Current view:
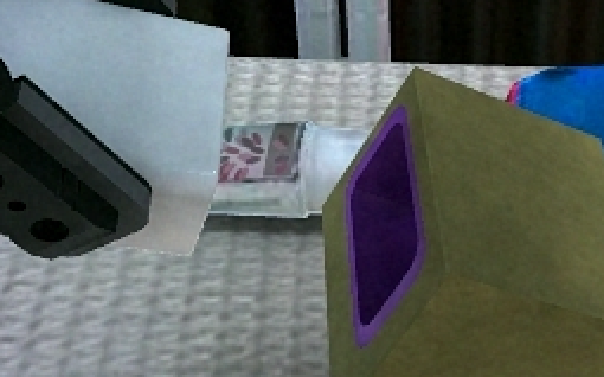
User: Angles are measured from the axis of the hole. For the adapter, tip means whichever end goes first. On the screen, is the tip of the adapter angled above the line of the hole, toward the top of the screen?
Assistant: Yes
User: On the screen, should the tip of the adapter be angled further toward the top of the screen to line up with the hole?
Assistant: No
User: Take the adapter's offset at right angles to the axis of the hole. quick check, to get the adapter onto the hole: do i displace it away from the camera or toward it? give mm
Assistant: away from the camera, 15.4 mm
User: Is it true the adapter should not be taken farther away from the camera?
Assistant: No
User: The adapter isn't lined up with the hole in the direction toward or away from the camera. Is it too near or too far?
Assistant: Too near
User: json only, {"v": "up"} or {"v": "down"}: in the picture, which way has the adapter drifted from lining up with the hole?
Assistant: {"v": "up"}
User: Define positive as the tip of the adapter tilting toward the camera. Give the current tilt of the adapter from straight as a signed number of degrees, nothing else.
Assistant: 5
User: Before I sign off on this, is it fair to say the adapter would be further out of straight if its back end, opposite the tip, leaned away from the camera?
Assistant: Yes
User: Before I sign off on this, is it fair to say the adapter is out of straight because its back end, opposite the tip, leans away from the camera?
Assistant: Yes
